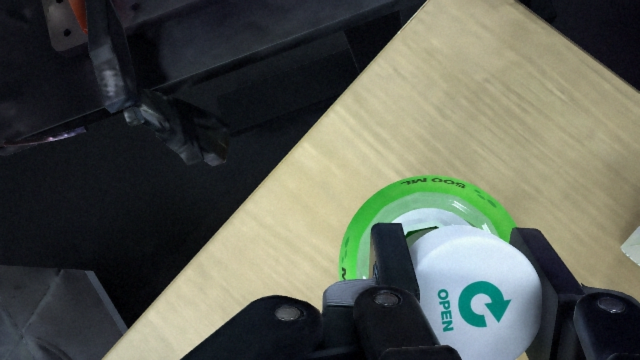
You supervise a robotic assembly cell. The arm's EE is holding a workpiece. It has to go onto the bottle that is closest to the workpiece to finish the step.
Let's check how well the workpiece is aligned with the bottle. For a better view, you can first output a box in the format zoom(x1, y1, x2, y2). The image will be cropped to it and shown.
zoom(340, 120, 580, 360)
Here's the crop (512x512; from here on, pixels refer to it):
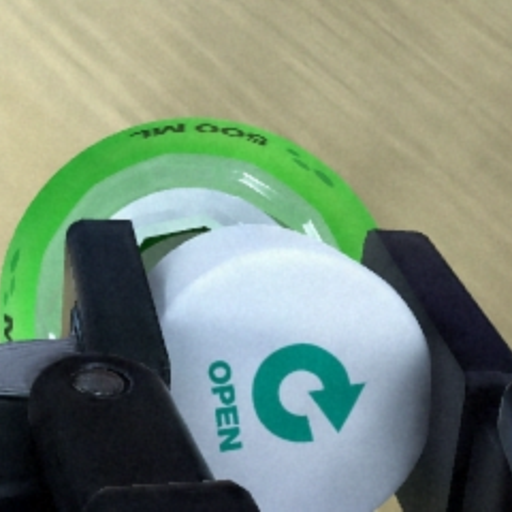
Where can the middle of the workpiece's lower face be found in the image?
(250, 354)
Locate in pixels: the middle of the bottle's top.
(188, 300)
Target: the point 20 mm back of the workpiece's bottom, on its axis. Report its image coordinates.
(289, 392)
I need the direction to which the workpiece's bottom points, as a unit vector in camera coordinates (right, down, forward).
[0.01, -0.03, 1.00]
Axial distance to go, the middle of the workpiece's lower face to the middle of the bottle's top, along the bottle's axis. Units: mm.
Unclear when looking along the axis: probably 10 to 29 mm. A side view would settle it.
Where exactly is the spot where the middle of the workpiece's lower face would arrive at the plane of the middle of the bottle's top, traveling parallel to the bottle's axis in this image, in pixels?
(248, 355)
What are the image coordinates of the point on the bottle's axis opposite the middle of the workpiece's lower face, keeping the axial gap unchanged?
(185, 294)
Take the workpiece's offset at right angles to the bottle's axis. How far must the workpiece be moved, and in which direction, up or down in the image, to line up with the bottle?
6.7 mm up
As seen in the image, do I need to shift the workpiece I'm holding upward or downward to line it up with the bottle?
upward
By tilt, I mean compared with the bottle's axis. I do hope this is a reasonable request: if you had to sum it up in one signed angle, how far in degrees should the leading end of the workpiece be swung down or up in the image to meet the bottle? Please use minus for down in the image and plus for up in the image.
-11°
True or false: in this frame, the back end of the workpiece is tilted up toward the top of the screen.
False
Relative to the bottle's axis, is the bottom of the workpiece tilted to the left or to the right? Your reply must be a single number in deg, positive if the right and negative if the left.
-10
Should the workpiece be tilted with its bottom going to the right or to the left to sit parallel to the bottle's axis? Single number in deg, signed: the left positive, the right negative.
-10
